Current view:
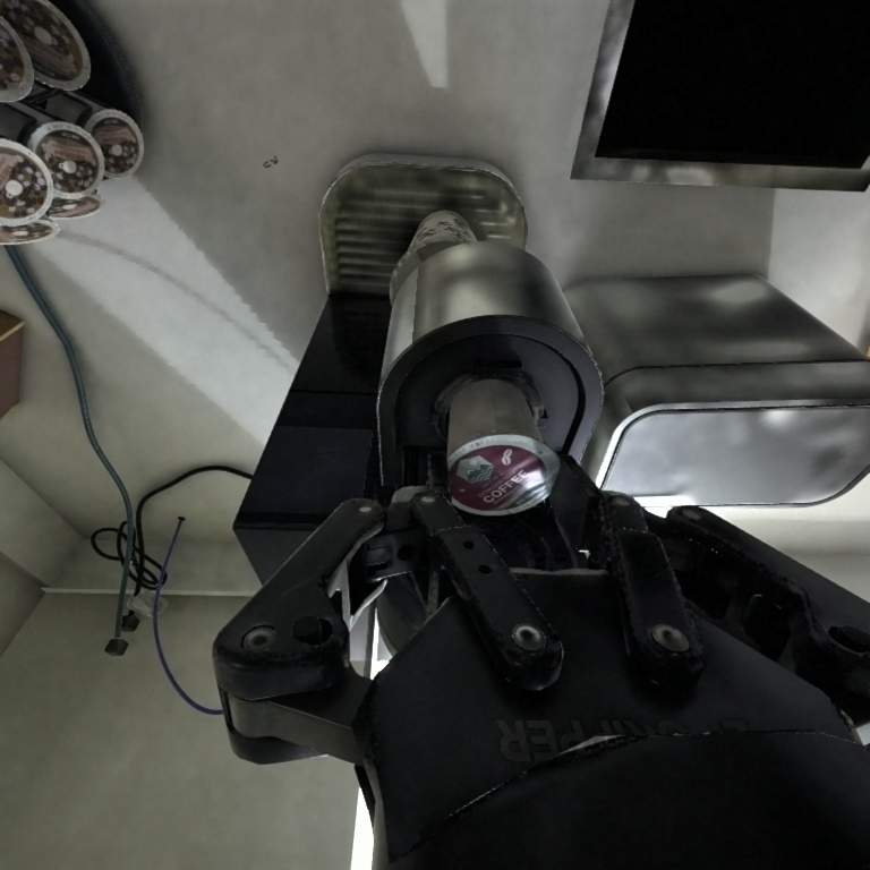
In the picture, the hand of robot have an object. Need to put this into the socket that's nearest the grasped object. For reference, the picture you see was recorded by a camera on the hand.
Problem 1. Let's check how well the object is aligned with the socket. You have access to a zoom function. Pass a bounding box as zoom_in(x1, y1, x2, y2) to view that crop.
zoom_in(380, 320, 630, 570)
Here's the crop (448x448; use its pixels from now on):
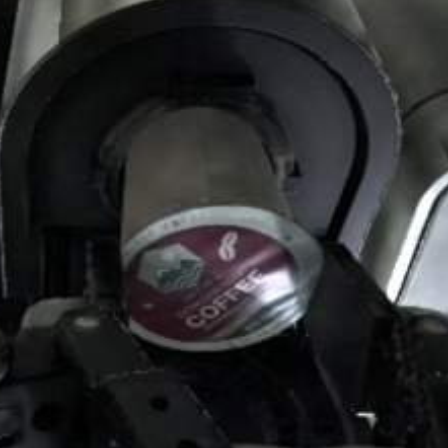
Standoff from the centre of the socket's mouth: 7 mm
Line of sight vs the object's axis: 40°
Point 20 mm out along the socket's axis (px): [202, 232]
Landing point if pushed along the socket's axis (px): [191, 146]
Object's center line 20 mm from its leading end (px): [202, 211]
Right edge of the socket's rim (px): [275, 172]
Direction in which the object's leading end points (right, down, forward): [-0.01, -0.68, 0.74]
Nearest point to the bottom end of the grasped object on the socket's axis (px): [197, 198]
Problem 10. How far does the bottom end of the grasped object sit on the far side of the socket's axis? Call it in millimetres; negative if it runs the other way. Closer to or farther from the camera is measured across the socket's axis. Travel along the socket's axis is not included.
-14
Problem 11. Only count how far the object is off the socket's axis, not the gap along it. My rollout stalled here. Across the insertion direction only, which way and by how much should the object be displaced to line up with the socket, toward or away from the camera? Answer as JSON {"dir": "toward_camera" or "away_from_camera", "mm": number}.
{"dir": "away_from_camera", "mm": 14}
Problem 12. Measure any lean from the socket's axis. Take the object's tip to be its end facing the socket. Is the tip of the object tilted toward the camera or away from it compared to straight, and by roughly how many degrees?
Away from the camera, 2°
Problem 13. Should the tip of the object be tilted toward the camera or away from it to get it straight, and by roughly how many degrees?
Toward the camera, 2°
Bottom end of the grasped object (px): [194, 162]
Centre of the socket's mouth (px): [195, 183]
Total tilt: 2°
